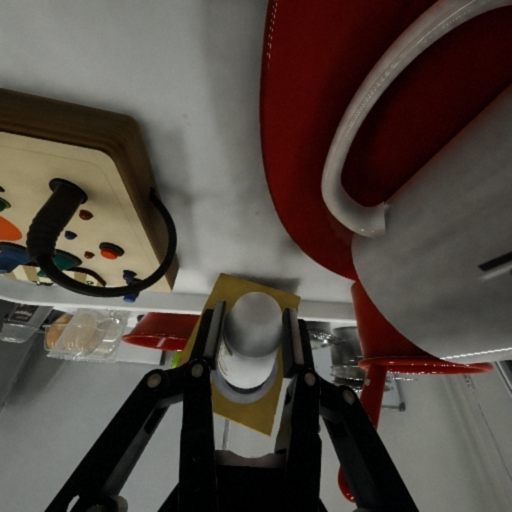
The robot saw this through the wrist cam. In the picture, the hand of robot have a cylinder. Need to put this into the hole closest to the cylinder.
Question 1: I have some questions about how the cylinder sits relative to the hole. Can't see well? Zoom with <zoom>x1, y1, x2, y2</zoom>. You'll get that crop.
<zoom>180, 300, 340, 460</zoom>
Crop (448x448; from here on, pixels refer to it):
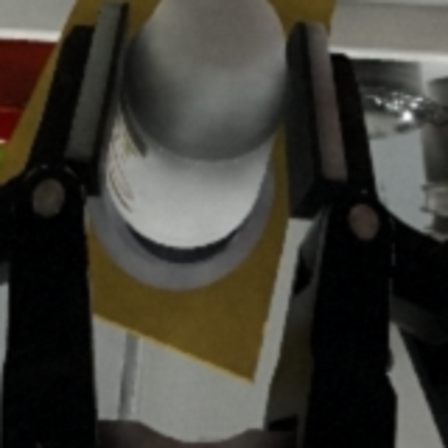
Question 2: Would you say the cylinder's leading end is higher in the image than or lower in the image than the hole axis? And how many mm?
higher, 3.4 mm
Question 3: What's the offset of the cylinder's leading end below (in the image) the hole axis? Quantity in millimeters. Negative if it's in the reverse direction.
-3.4
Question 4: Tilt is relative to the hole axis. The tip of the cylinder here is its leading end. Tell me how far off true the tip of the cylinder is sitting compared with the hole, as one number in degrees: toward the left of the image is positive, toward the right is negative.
7.6°
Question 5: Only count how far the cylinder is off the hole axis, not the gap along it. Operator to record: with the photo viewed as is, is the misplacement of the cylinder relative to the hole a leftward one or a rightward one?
Rightward
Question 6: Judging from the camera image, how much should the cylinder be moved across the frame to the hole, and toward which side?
1.4 mm toward the left
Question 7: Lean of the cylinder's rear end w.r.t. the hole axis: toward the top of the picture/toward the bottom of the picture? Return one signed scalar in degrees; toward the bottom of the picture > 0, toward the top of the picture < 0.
-15.1
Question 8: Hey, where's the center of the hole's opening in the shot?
(180, 174)
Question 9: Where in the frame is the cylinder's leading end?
(184, 158)
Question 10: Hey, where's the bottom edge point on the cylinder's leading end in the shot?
(184, 248)
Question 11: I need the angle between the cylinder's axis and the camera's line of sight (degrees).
22.2°
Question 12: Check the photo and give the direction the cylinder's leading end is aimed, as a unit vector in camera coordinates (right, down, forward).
[-0.14, 0.74, 0.66]
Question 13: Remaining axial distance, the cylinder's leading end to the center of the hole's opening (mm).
Can't tell exactly when looking along the axis: roughly 4 to 24 mm. A look from the side would settle it.
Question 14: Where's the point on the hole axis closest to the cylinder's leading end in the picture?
(179, 171)
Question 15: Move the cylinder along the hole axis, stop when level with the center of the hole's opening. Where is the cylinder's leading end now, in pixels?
(185, 161)
